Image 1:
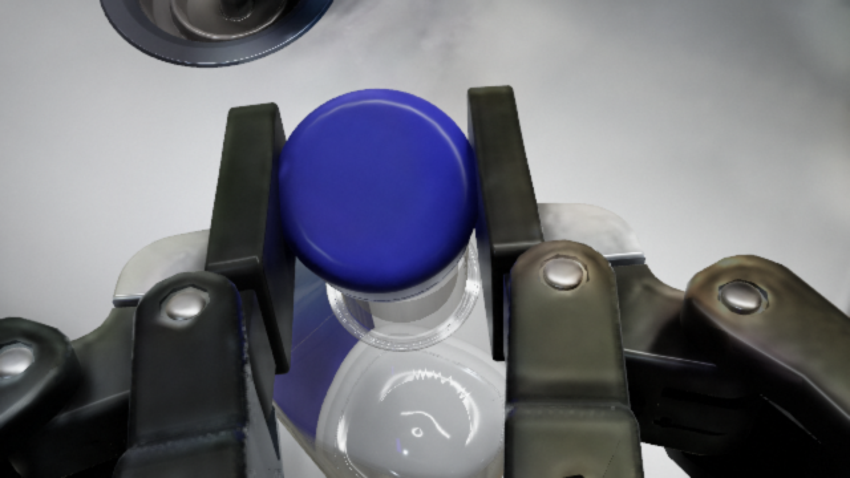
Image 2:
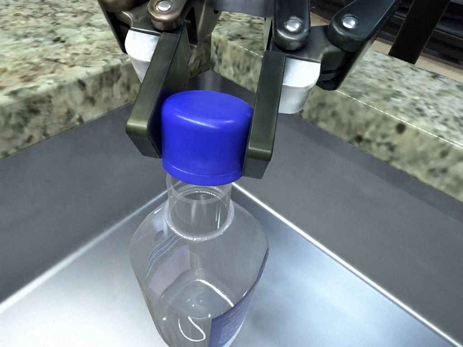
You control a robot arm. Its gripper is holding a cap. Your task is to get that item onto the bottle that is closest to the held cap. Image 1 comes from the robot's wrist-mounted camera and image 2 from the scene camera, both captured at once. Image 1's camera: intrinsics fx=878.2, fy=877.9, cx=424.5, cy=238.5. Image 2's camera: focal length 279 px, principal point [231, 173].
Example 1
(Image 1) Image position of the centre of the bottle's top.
[397, 233]
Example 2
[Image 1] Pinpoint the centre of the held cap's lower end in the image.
[383, 212]
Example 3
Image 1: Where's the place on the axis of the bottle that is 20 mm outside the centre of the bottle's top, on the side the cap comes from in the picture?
[389, 182]
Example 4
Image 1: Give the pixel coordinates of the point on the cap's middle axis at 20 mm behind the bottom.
[376, 187]
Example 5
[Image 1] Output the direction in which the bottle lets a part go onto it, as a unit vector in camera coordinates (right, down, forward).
[0.03, 0.39, 0.92]
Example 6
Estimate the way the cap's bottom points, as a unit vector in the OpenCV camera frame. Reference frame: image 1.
[0.00, 0.15, 0.99]
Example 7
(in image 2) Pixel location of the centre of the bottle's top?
[199, 177]
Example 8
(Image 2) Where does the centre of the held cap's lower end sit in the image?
[204, 162]
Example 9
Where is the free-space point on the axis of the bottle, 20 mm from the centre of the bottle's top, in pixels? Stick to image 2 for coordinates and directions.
[200, 137]
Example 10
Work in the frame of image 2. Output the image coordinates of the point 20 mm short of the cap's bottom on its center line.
[209, 108]
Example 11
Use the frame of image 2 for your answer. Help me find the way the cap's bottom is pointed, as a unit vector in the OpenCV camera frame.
[-0.13, 0.84, 0.53]
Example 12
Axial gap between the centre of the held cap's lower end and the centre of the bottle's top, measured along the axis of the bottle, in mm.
9 mm
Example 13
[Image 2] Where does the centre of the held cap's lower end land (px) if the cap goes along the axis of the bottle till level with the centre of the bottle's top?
[204, 178]
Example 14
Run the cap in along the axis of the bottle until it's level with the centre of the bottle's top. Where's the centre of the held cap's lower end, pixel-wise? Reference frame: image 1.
[387, 234]
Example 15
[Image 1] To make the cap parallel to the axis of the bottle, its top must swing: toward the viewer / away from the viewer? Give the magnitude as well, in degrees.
Away, 14°
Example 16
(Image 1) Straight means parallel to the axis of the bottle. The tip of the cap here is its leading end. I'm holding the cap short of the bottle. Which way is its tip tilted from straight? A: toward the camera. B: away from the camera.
B
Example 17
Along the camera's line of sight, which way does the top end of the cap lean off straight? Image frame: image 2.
Away from the camera
